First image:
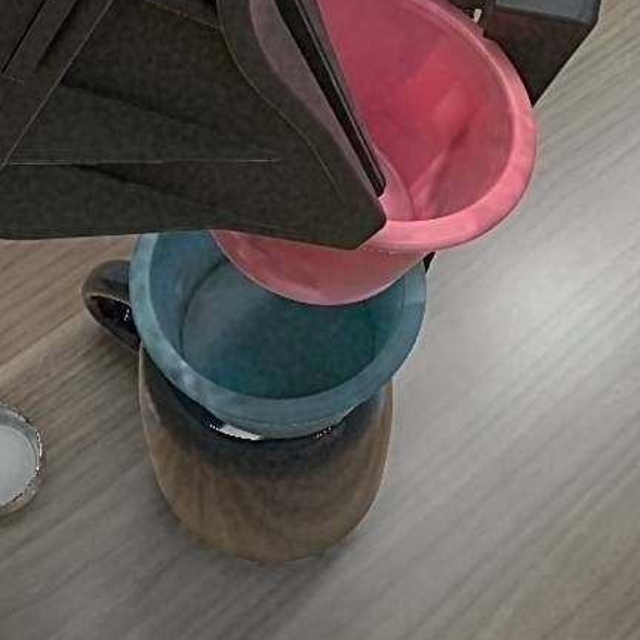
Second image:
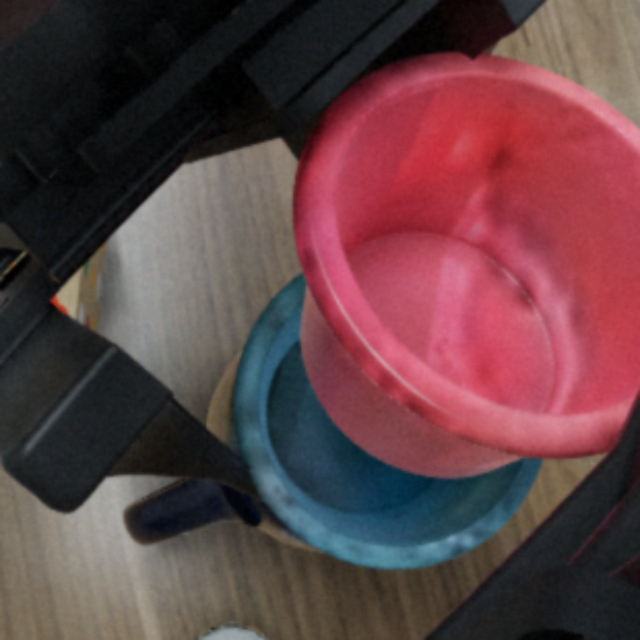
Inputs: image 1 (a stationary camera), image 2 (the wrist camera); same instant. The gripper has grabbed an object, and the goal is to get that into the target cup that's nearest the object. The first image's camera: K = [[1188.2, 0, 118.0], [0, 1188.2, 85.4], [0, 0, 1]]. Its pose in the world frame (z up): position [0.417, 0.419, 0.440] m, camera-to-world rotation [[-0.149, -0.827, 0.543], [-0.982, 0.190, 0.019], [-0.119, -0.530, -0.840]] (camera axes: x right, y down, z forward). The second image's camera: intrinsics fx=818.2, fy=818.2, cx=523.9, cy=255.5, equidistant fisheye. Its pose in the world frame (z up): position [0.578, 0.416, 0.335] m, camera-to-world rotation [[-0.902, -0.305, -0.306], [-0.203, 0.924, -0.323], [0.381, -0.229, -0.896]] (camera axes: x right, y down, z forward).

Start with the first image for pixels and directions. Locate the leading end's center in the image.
[308, 204]
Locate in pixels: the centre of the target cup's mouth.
[275, 275]
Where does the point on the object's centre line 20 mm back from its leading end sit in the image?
[334, 159]
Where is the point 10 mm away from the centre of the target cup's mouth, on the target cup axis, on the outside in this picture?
[274, 259]
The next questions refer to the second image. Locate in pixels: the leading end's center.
[433, 348]
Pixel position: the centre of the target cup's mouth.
[400, 405]
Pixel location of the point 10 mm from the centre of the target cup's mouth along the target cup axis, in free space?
[411, 403]
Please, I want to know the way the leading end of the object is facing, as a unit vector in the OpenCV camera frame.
[-0.41, 0.49, 0.77]
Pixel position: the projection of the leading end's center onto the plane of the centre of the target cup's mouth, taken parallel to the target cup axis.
[396, 364]
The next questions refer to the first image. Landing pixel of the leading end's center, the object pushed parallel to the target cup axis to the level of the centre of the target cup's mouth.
[306, 257]
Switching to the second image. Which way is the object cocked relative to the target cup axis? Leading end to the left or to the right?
Left
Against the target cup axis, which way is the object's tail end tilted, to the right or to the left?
Right
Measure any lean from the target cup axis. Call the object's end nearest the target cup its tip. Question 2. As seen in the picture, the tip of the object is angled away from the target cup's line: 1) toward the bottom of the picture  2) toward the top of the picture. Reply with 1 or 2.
1
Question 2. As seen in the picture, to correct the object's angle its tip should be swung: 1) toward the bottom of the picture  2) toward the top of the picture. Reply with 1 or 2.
2
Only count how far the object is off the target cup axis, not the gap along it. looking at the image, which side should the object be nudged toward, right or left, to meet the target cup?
right
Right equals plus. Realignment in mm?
1.1 mm
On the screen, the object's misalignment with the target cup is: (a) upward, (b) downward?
(a) upward
